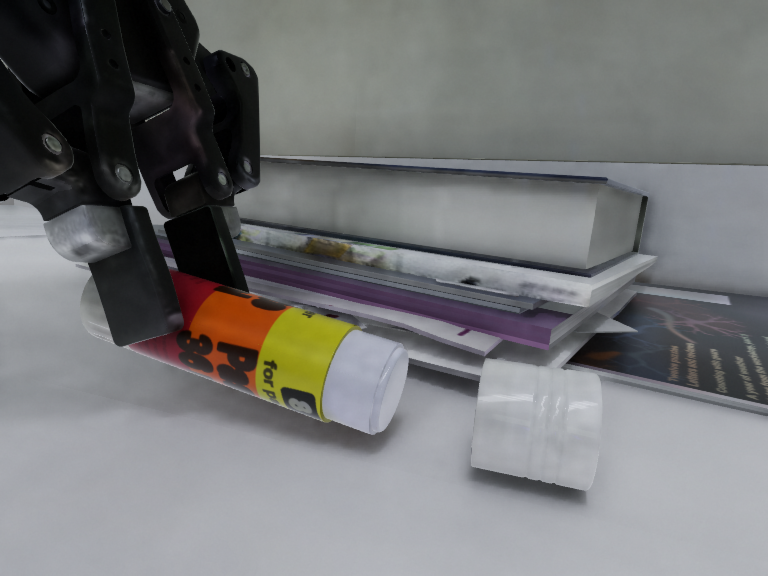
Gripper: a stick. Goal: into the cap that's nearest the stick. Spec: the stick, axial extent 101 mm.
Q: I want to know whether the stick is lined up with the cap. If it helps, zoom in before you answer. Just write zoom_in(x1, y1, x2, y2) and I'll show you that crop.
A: zoom_in(150, 50, 620, 520)
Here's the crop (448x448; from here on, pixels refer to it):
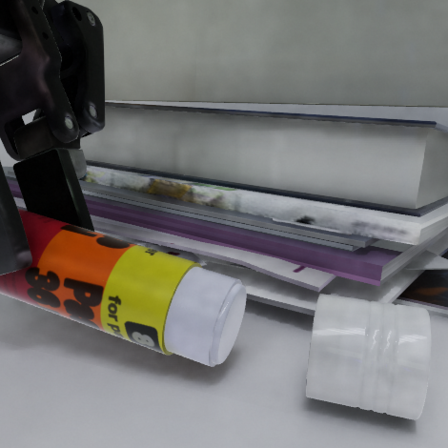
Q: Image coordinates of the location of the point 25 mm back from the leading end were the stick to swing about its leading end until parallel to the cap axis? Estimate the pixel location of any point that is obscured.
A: (156, 311)
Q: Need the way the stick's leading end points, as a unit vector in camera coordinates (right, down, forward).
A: [0.92, 0.26, -0.28]
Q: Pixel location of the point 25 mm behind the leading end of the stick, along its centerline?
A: (158, 299)
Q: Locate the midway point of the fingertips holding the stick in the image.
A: (40, 262)
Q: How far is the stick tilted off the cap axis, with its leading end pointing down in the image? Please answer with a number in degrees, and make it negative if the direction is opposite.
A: +8.5
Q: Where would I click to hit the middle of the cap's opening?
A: (313, 344)
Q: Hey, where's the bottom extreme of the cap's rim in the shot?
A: (307, 393)
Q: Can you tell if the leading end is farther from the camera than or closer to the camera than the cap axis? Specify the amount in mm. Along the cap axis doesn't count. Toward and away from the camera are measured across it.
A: Unclear from this view: somewhere between 6 mm closer and 12 mm farther. A closer look or another angle would help.
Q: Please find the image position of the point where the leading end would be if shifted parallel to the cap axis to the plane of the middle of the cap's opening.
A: (314, 338)
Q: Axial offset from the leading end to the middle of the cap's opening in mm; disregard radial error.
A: 24 mm
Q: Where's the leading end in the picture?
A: (233, 324)
